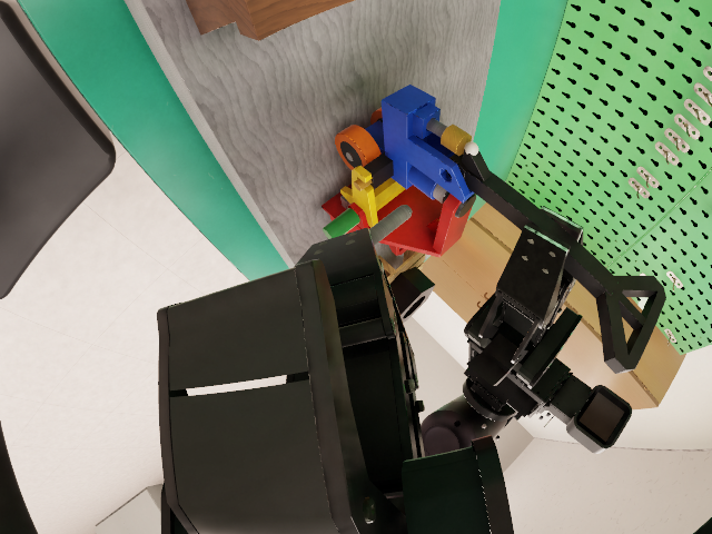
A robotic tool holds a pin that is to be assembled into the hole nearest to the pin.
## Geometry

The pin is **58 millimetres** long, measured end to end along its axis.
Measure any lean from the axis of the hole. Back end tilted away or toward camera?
toward

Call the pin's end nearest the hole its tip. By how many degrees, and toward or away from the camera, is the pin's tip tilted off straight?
5 degrees, away from the camera.

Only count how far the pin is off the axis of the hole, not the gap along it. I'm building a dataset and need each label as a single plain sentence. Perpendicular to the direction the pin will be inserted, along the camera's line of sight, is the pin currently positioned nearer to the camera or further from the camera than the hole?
It is positioned nearer to the camera.
